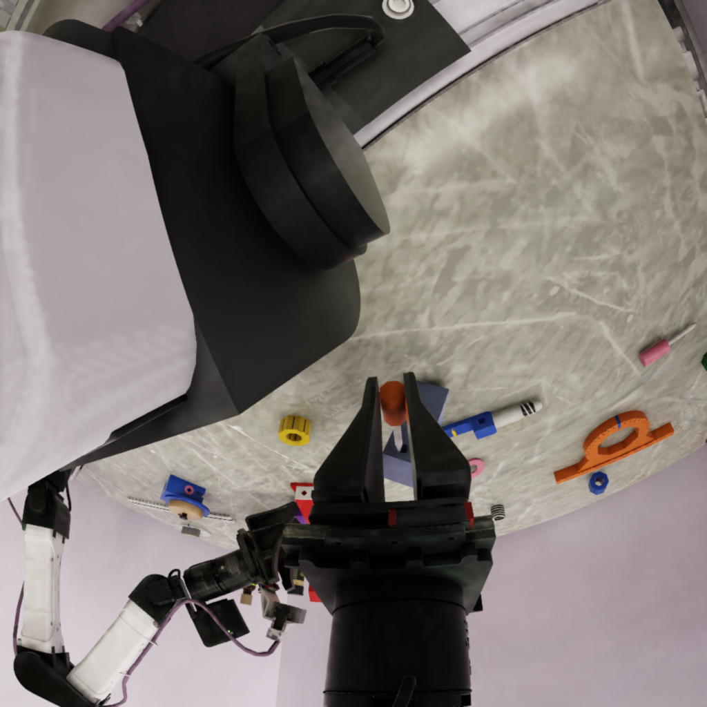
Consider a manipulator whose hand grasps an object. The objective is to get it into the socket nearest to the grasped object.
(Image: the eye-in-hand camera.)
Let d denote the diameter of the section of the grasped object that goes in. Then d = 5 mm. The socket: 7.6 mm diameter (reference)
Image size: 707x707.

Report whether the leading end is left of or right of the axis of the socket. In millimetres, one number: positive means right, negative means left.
-2.9
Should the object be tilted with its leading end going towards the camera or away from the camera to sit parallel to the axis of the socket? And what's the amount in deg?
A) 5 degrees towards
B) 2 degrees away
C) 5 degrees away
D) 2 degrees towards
A
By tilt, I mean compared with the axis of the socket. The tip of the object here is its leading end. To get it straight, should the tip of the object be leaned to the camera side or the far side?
Lean it 5° to the camera side.
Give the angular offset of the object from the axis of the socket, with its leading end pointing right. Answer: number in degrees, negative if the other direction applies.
4
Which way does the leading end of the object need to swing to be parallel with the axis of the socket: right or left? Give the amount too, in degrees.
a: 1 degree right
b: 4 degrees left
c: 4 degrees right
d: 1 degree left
b
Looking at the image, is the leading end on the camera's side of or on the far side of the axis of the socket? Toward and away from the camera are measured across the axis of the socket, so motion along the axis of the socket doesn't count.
camera's side
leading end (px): x=399, y=450
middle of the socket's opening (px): x=403, y=448
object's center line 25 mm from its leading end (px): x=397, y=434
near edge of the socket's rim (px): x=403, y=453
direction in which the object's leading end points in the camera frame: [0.16, 0.65, 0.74]
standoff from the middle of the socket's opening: 3.4 mm
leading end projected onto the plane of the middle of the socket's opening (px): x=399, y=452
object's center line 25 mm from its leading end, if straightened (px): x=400, y=431
